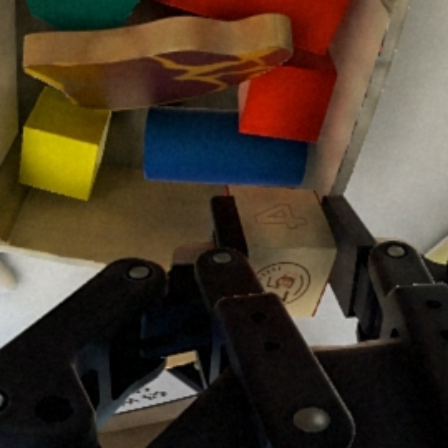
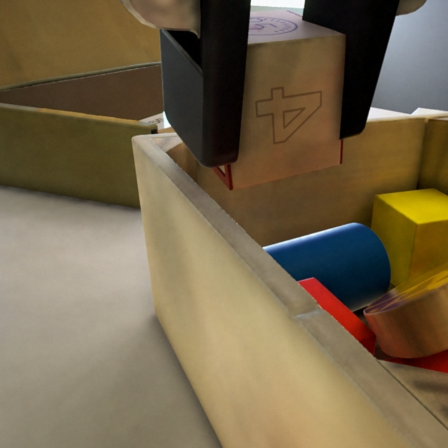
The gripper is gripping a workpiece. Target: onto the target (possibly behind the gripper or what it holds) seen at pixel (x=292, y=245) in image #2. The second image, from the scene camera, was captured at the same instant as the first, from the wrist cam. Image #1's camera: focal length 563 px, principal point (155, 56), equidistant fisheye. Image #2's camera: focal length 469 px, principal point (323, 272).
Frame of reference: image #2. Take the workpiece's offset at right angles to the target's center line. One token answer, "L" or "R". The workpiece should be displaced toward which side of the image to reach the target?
R
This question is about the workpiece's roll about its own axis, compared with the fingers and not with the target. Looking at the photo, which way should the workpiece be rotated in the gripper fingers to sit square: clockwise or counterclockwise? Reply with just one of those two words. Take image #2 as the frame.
counterclockwise
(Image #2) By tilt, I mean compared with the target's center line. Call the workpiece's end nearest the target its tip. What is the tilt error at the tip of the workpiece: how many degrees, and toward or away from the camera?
9° away from the camera
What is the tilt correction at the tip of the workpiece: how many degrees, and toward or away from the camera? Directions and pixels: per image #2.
9° toward the camera
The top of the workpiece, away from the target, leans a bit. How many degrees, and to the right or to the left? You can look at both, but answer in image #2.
2° to the left
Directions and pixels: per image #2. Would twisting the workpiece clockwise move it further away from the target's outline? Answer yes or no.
Yes
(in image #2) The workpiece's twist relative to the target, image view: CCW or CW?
CW
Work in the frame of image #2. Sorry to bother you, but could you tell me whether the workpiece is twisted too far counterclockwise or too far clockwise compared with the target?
Clockwise
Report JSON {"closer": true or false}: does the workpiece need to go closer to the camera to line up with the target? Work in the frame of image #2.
{"closer": false}
